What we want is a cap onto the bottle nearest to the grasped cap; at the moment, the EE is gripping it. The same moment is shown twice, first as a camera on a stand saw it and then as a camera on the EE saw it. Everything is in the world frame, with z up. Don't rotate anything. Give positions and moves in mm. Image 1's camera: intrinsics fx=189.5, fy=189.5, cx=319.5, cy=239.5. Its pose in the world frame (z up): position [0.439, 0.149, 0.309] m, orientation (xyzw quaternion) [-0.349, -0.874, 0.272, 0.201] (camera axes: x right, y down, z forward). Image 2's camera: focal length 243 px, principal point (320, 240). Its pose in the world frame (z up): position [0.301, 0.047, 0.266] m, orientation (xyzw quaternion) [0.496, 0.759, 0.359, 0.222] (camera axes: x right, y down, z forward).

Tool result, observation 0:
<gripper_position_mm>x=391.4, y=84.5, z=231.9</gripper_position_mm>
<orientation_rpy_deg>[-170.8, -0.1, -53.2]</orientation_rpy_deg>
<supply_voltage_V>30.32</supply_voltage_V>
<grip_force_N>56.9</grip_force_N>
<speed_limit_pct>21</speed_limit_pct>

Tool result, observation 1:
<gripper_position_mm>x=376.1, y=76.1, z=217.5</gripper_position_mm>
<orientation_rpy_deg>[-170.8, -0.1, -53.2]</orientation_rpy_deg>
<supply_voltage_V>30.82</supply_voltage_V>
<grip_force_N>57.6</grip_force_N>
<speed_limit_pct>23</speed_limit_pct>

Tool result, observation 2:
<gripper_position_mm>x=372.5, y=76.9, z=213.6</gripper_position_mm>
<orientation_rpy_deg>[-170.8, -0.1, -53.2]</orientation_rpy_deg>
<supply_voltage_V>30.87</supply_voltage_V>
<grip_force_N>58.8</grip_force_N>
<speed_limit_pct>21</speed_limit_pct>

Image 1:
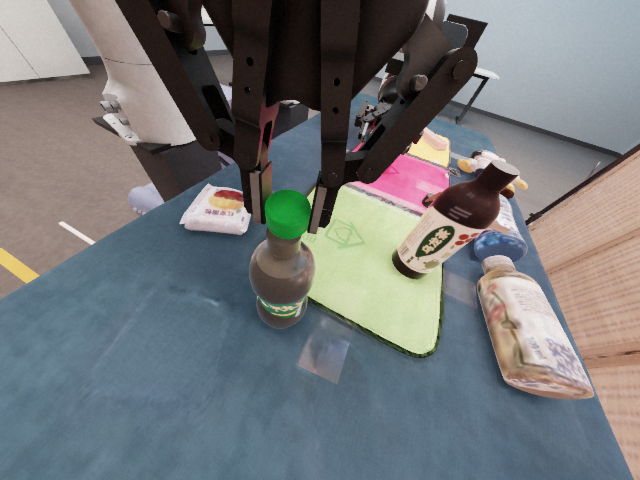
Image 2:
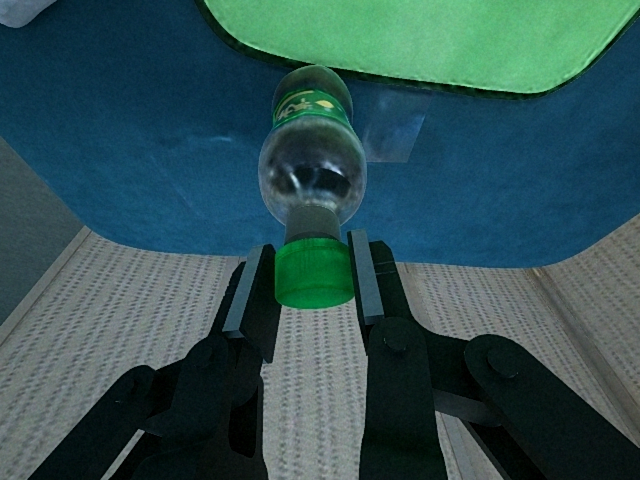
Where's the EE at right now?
x=372.5, y=76.9, z=213.6
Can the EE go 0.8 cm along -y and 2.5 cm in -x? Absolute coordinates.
x=347.5, y=68.9, z=213.6
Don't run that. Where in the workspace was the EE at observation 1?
x=376.1, y=76.1, z=217.5
